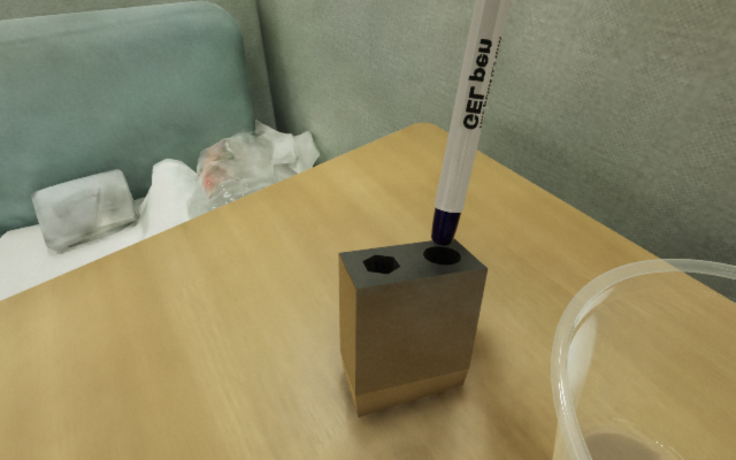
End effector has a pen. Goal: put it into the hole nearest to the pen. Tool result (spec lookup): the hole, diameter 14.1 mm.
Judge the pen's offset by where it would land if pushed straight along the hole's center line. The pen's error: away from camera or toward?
Away from the camera.
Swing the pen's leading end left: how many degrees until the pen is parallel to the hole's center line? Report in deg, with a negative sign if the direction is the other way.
-5
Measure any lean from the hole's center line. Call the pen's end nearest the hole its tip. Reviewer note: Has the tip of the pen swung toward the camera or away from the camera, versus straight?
The tip has swung 7° toward the camera.
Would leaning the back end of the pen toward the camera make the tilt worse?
No
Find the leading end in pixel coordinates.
[440, 244]
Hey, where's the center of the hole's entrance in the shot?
[442, 255]
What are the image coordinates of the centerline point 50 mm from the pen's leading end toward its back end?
[470, 108]
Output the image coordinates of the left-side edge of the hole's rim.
[423, 252]
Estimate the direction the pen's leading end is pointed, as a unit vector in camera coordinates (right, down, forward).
[-0.14, 0.93, 0.34]
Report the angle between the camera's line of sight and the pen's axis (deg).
70°
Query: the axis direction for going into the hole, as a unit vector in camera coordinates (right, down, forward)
[-0.02, 0.90, 0.44]
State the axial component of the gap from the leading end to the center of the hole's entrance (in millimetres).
2 mm
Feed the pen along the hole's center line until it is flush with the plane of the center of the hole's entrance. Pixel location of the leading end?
[440, 249]
